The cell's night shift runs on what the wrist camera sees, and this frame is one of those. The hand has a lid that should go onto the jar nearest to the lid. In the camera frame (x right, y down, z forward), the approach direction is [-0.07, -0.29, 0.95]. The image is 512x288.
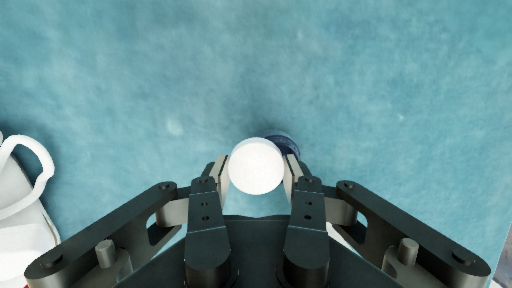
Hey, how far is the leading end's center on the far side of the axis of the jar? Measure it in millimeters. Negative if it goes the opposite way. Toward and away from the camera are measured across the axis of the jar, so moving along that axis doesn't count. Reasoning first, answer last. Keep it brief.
Leading end at (256,162), jar at (277,164)
Gap along the axis ≈ 2.2 mm
Pushed straight on, it lands at (256,161)
Its miss has a component of 9.3 px nearer to the camera
Scale that way ≈ 1.21 px/mm
Offset = 9.3 / 1.21 = 7.7 mm
Answer: -7.7
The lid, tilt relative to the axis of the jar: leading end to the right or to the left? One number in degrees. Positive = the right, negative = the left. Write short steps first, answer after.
Leading end at (256,162)
10 mm back along its center line: (256,168)
If it were straight, that would be at (257,168)
The difference has a component of 1.1 px to the left
At about 1.41 px/mm, that's 1.1 / 1.41 = 0.8 mm
Its back end leans asin(0.8 / 10) = 5° that way, so its leading end points to the right
Answer: 5
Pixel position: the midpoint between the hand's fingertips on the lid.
(256,170)
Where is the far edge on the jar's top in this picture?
(283,184)
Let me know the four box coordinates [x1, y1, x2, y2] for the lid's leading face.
[229, 137, 283, 186]
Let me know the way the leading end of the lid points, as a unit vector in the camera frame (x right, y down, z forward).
[0.00, -0.31, 0.95]
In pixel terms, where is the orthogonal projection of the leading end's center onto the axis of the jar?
(278,165)
